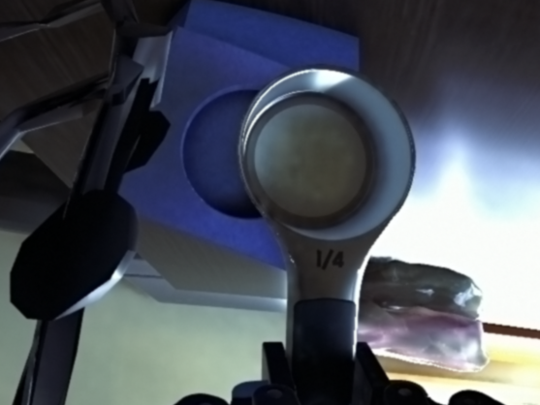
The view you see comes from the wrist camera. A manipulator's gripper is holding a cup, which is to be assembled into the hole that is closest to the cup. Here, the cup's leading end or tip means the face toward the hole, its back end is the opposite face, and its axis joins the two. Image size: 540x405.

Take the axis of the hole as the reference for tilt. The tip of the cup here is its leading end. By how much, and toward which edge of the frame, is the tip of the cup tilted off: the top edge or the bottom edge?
2° toward the bottom edge

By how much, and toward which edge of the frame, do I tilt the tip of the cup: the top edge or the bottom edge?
2° toward the top edge

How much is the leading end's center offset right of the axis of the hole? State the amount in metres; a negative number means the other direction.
0.0204

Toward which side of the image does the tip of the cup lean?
Left

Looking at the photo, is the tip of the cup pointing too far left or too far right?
It's pointing too far left.

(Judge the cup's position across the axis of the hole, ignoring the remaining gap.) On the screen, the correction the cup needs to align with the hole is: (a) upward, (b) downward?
(a) upward

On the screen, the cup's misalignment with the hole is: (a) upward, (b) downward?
(b) downward

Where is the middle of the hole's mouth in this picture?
(251, 151)

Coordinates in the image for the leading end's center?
(311, 160)

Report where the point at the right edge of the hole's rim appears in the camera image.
(321, 153)

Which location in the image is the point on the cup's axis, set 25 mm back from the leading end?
(332, 153)

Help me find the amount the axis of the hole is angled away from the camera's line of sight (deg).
6 degrees

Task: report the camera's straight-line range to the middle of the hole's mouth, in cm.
18.9 cm

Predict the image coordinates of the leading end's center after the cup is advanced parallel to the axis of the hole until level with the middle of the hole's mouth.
(302, 162)

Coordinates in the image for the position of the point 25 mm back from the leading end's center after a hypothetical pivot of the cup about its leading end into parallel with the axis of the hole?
(327, 155)

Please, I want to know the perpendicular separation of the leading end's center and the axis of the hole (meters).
0.0208 m
